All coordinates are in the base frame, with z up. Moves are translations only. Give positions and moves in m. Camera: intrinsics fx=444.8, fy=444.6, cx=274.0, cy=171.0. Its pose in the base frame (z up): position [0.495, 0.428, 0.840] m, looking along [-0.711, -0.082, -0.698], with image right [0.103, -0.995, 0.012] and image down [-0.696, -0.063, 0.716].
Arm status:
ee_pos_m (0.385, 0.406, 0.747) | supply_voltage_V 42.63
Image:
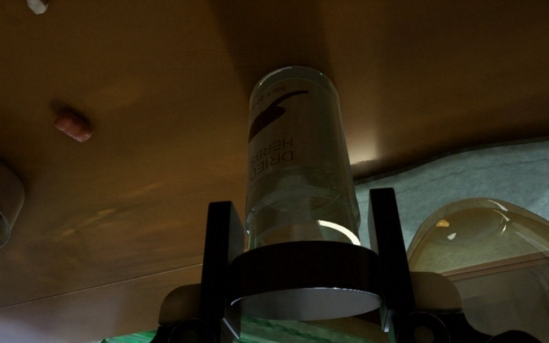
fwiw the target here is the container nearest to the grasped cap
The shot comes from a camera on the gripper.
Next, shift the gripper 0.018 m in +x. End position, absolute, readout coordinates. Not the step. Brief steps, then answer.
Now at (0.385, 0.406, 0.747)
Move by (0.018, 0.000, 0.000)
x: 0.385 + 0.018 = 0.403
y: 0.406 + 0.000 = 0.406
z: 0.747 + 0.000 = 0.747
So: (0.403, 0.406, 0.747)

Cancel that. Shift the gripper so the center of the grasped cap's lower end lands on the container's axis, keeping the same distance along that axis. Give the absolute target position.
(0.371, 0.403, 0.747)
